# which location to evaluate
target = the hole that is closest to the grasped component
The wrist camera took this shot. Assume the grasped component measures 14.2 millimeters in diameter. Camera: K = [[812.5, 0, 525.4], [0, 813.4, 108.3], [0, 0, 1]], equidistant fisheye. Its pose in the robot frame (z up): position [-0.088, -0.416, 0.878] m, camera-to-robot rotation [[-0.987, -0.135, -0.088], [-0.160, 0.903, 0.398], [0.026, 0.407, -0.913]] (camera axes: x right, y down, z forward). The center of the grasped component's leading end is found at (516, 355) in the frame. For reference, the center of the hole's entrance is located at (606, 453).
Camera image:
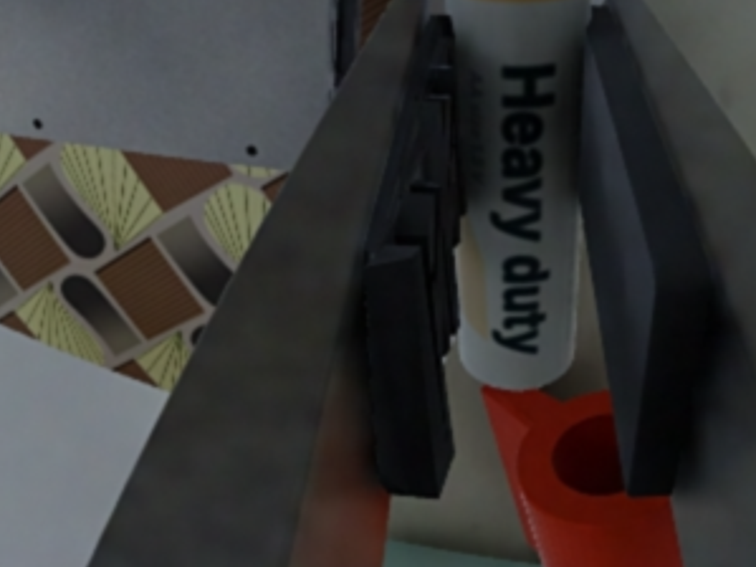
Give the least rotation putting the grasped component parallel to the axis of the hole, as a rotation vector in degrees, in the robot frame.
[1, 0, 10]
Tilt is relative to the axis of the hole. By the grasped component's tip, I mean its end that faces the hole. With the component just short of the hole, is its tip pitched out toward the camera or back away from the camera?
Back away from the camera
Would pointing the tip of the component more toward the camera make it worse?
No
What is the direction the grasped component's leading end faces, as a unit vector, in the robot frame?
[-0.15, 0.99, -0.02]
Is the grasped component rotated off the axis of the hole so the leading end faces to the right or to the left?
Left
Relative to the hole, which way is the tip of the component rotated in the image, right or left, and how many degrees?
Left, 10 degrees
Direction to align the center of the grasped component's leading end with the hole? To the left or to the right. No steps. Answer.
Right
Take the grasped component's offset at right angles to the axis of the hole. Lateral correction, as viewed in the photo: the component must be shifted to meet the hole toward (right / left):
Right
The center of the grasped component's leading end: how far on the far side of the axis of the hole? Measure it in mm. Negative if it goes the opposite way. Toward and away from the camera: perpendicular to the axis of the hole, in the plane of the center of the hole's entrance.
-1
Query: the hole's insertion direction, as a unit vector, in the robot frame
[-0.33, 0.94, 0.00]
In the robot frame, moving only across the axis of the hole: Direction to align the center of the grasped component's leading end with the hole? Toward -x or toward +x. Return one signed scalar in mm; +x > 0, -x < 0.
-8
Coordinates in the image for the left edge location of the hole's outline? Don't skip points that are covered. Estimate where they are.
(551, 464)
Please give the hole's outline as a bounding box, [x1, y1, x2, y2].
[551, 413, 661, 495]
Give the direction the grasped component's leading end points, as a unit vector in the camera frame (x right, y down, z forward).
[-0.01, 0.91, 0.42]
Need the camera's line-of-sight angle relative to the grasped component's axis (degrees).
48°
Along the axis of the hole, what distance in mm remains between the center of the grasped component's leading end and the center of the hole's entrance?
23 mm
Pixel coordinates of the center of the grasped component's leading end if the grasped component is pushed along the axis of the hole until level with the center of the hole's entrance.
(545, 469)
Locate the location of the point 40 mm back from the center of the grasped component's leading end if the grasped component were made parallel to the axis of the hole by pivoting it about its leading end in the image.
(446, 56)
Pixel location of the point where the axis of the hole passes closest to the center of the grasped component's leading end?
(585, 337)
